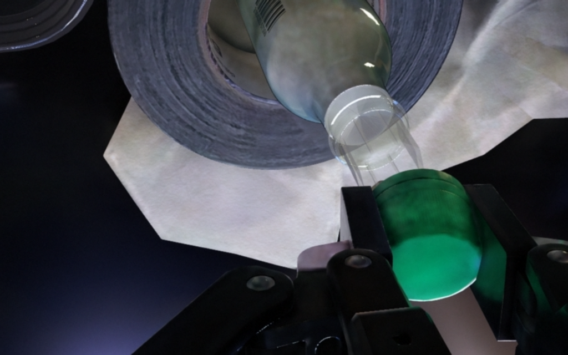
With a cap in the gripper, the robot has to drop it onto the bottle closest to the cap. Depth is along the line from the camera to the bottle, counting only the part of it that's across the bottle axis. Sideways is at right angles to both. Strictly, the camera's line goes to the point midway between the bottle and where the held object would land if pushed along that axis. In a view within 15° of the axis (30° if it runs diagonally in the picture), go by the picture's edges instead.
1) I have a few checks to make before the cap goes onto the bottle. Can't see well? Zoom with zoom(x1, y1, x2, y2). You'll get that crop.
zoom(288, 40, 568, 320)
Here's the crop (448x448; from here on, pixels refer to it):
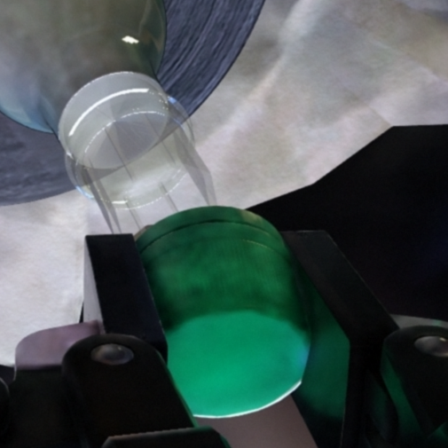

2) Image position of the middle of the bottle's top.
(163, 209)

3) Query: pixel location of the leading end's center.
(204, 265)

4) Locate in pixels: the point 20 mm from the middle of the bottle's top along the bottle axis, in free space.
(203, 281)

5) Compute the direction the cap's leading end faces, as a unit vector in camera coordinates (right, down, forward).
[-0.01, -0.67, 0.74]

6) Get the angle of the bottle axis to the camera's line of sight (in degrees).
43°

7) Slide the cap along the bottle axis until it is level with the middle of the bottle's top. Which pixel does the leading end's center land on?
(153, 175)

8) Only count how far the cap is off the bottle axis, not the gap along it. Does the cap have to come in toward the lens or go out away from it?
out

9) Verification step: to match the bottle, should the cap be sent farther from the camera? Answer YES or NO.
YES

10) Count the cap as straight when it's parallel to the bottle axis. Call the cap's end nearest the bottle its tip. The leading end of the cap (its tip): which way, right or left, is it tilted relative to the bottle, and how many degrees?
Right, 12°

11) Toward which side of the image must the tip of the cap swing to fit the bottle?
Left
